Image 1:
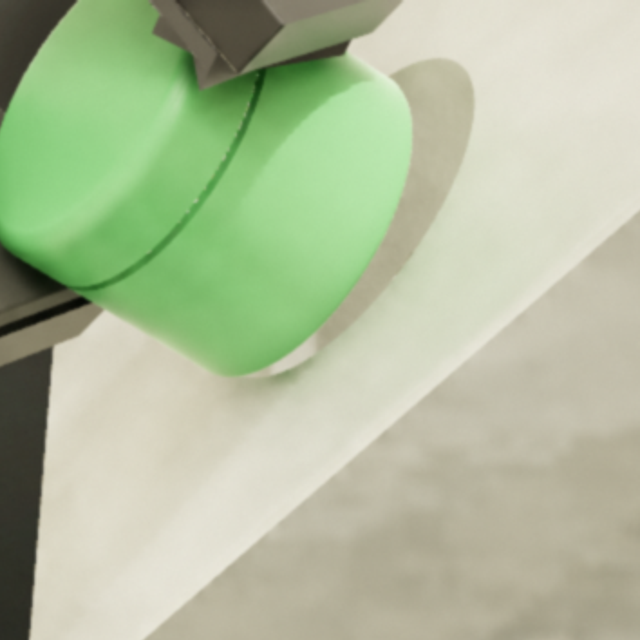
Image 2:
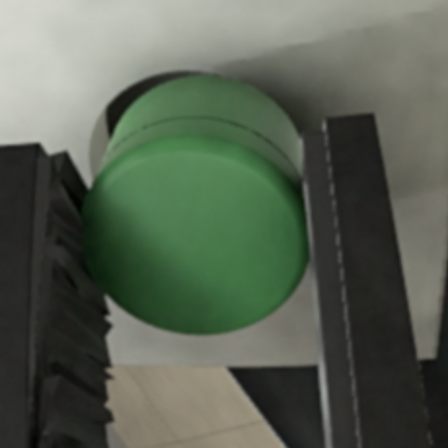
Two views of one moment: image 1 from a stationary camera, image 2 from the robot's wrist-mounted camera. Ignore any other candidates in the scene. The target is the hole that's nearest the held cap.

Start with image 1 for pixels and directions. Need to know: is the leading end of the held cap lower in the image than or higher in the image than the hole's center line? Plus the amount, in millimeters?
Lower, 3.2 mm

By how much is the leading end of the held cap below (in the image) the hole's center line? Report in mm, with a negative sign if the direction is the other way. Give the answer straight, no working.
3.2

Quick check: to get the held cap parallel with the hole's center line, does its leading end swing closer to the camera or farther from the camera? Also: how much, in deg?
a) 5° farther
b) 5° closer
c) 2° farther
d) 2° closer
b

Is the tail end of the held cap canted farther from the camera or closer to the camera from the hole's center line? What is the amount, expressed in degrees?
Closer, 5°
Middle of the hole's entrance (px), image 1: x=345, y=216
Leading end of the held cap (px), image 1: x=300, y=226
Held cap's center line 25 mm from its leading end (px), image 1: x=92, y=96
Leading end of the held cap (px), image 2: x=206, y=167
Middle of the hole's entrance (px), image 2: x=192, y=166
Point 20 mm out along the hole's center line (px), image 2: x=179, y=236
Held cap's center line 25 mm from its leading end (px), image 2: x=194, y=246
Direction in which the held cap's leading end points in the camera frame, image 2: [0.03, -0.28, 0.96]
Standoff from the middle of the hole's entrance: 3.1 mm
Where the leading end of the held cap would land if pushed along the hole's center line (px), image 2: x=207, y=157
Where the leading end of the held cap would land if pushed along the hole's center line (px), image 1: x=325, y=244
